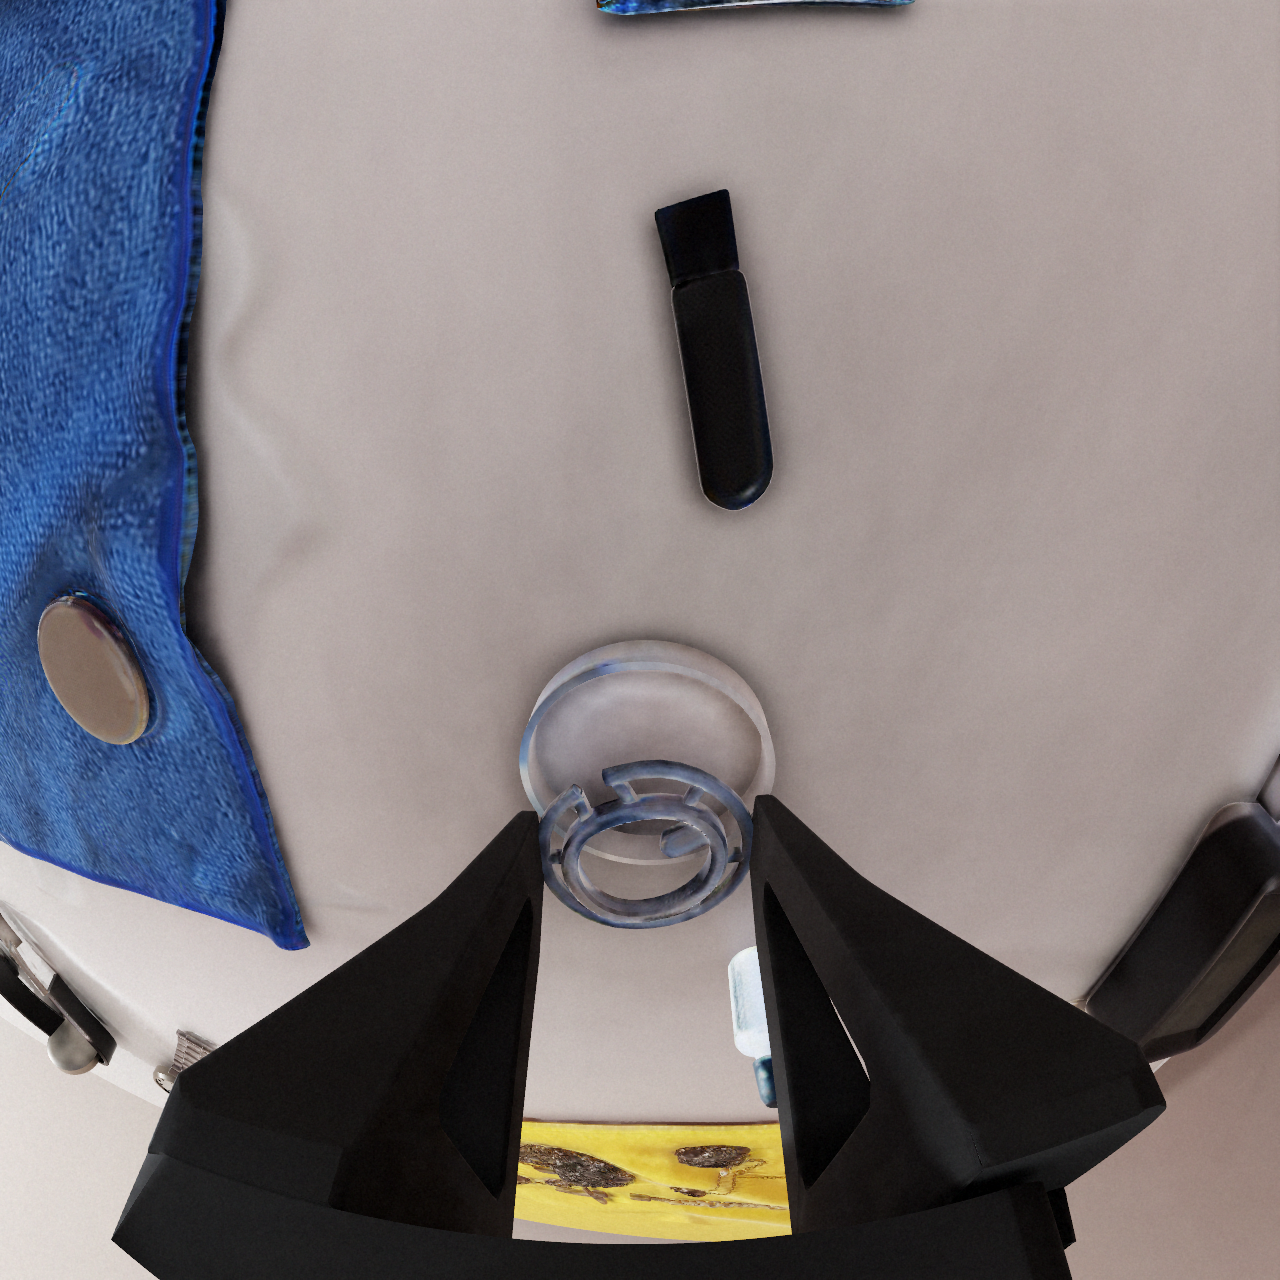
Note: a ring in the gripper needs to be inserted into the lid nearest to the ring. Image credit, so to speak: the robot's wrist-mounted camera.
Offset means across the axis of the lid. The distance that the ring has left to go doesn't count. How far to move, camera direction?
7 mm toward the camera.

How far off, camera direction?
7 mm too far from the camera.

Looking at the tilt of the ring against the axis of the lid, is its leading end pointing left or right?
left

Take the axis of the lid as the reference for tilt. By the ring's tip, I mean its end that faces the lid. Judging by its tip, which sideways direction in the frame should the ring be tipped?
Right

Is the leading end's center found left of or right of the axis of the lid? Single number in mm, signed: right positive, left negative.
0
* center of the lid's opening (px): (646, 775)
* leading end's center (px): (641, 848)
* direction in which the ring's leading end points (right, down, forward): [-0.01, -0.42, 0.91]
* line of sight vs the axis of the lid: 38°
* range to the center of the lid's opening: 12.3 cm
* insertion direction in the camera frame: [0.04, -0.44, 0.90]
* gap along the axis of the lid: 12 mm
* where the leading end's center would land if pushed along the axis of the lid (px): (644, 803)
